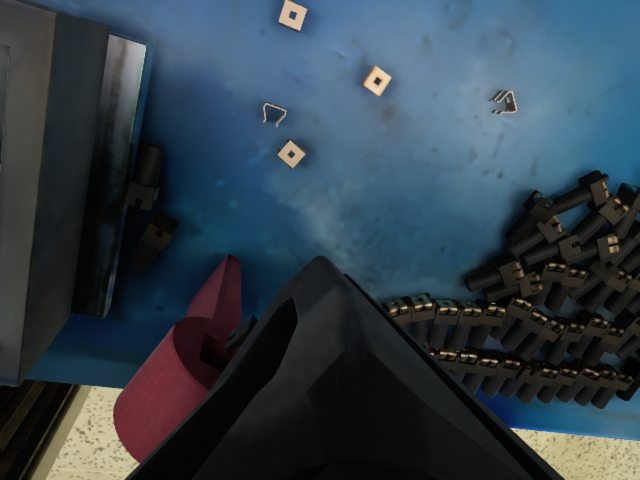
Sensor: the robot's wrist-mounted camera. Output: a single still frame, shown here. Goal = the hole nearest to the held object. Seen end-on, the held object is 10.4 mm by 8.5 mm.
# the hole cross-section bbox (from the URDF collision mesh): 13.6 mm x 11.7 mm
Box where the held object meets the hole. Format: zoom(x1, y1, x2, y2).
zoom(170, 310, 290, 430)
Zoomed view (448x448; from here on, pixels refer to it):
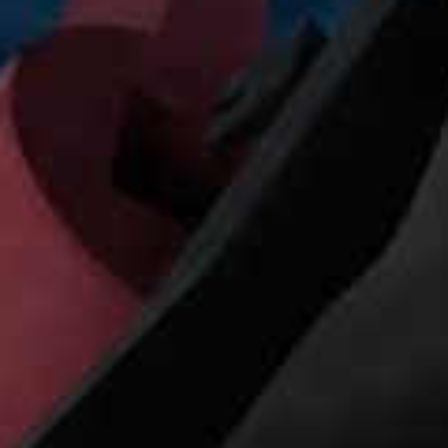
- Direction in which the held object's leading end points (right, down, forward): [-0.74, 0.64, 0.22]
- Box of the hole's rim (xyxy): [109, 84, 287, 281]
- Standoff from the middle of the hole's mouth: 0.52 cm
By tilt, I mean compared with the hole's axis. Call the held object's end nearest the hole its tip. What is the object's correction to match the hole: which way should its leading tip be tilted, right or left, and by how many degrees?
Right, 9 degrees
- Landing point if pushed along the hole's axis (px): (221, 225)
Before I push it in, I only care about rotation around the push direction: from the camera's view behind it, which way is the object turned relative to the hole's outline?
Clockwise
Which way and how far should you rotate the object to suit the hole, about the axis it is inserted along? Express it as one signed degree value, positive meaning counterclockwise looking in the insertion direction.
+7°
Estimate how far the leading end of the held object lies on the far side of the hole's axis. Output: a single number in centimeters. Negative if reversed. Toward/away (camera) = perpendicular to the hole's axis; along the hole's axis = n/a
-0.29
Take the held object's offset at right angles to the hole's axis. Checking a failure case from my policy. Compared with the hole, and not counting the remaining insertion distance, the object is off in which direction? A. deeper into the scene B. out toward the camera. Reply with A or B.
B
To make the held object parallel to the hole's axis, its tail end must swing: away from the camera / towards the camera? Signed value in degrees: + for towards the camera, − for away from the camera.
-1
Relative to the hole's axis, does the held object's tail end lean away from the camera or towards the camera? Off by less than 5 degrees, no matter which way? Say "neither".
neither
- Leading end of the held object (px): (268, 170)
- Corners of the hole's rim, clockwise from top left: (128, 84), (287, 176), (284, 281), (109, 184)
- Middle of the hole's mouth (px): (204, 180)
